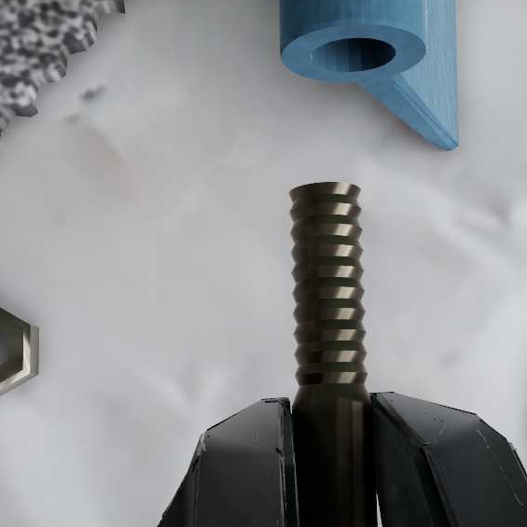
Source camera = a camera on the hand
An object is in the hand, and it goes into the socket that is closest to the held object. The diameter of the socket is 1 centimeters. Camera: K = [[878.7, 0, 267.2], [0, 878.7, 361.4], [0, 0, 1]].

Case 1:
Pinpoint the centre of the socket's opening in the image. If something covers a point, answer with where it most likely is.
(353, 55)

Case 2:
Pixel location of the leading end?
(324, 192)

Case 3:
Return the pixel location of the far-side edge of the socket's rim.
(352, 71)

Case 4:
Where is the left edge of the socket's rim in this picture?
(310, 57)

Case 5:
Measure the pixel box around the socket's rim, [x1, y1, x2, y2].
[311, 37, 395, 71]

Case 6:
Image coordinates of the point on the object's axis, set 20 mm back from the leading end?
(330, 365)

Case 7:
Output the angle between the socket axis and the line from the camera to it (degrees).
68°

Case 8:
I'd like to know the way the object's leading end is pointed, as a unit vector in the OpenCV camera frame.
[-0.03, -1.00, 0.08]

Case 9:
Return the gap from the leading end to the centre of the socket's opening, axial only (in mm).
17.0 mm

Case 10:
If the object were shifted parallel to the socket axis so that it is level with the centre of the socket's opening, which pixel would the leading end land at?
(322, 48)

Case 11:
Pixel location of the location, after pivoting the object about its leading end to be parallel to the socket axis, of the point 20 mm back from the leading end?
(327, 365)

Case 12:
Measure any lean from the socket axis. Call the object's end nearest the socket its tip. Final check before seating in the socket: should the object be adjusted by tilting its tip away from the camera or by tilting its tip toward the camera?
It should be adjusted by tilting its tip 2° toward the camera.

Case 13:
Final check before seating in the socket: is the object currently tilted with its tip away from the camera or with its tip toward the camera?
It is tilted with its tip 2° away from the camera.

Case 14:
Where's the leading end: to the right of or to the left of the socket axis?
Left

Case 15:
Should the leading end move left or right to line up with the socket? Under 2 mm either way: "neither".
Right

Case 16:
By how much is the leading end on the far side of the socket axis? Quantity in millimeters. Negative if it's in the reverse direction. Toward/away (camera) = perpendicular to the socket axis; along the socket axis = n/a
-2.7

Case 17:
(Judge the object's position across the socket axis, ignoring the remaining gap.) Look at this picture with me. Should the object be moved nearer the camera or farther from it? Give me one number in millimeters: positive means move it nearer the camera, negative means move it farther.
-2.7 mm

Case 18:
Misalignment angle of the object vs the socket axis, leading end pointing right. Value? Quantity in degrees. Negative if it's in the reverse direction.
-1

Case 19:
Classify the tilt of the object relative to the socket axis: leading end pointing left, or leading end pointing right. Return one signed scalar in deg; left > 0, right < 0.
+1
